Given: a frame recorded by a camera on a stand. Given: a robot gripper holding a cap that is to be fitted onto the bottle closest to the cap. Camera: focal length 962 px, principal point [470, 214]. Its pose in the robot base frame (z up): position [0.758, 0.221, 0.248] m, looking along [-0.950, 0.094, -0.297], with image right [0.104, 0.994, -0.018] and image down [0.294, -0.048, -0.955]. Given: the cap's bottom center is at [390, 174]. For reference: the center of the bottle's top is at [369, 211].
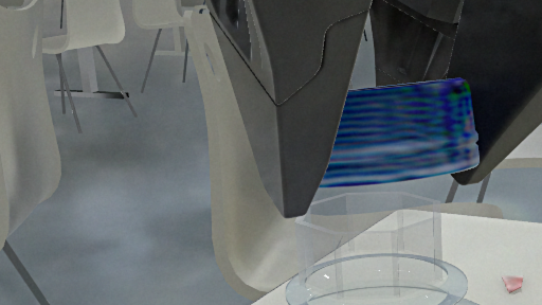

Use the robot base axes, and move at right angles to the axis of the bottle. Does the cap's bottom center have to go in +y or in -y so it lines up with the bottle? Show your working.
Move right ≈ -4.0 mm, along [0.00, 1.00, 0.00]
Move away from the camera ≈ 0.2 mm, along [-1.00, 0.00, 0.00]
y: -4.0 × 1.0 + 0.2 × 0.0 = -4.0 mm
So: -y

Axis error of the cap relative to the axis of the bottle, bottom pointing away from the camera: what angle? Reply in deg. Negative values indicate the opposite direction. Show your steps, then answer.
Bottom at [390, 174]
10 mm back along its center line: [383, 118]
If it were straight, that would be at [387, 119]
The difference has a component of 1.8 px away from the camera
At about 1.13 px/mm, that's 1.8 / 1.13 = 1.6 mm
Its rear end leans asin(1.6 / 10) = 9° that way, so its bottom points toward the camera
So: -9

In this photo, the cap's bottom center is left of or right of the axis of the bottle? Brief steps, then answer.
Bottom at [390, 174], bottle at [369, 211]
Gap along the axis ≈ 6.8 mm
Pushed straight on, it lands at [391, 210]
Its miss has a component of 22.3 px right
Scale that way ≈ 5.55 px/mm
Offset = 22.3 / 5.55 = 4.0 mm
So: Right

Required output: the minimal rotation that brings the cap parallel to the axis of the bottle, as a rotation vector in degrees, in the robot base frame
[-4, 9, 0]

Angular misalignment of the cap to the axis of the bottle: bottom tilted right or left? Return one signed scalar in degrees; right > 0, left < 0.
4

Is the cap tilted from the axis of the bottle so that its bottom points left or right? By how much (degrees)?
4° right

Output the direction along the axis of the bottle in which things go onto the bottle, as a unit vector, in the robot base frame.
[0.00, 0.00, -1.00]

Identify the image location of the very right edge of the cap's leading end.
[479, 163]

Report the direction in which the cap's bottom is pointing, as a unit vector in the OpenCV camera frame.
[0.11, 0.98, 0.14]

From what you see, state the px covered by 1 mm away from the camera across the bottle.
1.6

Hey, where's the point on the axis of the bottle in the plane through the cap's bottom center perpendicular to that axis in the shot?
[367, 174]
